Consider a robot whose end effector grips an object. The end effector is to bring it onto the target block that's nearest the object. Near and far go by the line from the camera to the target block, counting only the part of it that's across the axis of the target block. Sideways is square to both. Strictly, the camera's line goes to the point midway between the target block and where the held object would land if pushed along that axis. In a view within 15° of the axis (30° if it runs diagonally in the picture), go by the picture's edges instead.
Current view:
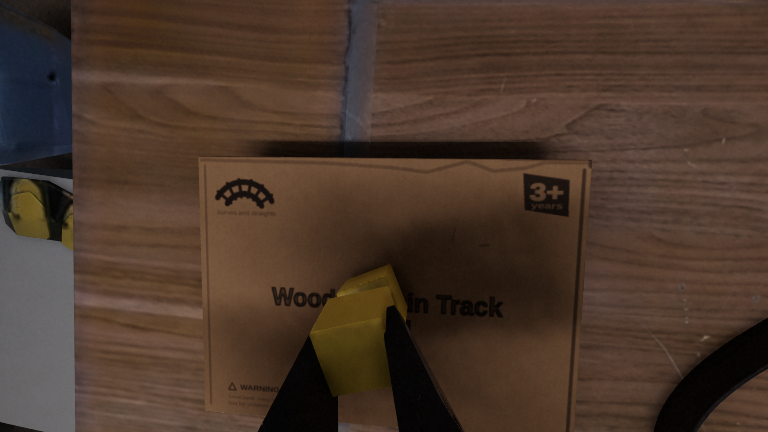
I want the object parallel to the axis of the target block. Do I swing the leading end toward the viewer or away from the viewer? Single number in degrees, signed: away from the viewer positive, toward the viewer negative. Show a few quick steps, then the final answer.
If it were straight, the object would be seen about 23° from end-on
It's seen about 31° from end-on
Its rear end leans 31 - 23 = 8° away from the viewer, so its leading end points toward the viewer
So: +8
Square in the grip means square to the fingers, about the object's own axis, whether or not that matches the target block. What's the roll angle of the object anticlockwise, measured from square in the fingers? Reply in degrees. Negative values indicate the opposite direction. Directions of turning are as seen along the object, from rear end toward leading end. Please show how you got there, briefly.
Across its leading end, its midline runs from x=337, y=326 to x=397, y=314
Square in the fingers, that would run from x=338, y=329 to x=396, y=311
So it's rolled about 6° clockwise
So: -6
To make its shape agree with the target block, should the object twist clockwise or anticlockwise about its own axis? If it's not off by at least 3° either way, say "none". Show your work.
Across its leading end, its midline runs from x=337, y=326 to x=397, y=314
Matched to the target block, that would run from x=338, y=329 to x=396, y=310
So it's rolled about 7° clockwise
So: anticlockwise
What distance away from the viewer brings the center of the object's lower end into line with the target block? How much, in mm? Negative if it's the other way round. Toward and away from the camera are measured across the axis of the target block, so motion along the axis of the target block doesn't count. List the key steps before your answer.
Leading end at x=366, y=320, target block at x=370, y=309
Gap along the axis ≈ 22.7 mm
Pushed straight on, it lands at x=374, y=301
Its miss has a component of 8.8 px toward the viewer
Scale that way ≈ 2.09 px/mm
Offset = 8.8 / 2.09 = 4.2 mm
So: +4.2
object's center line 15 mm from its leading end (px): x=360, y=342
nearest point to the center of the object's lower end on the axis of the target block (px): x=362, y=329
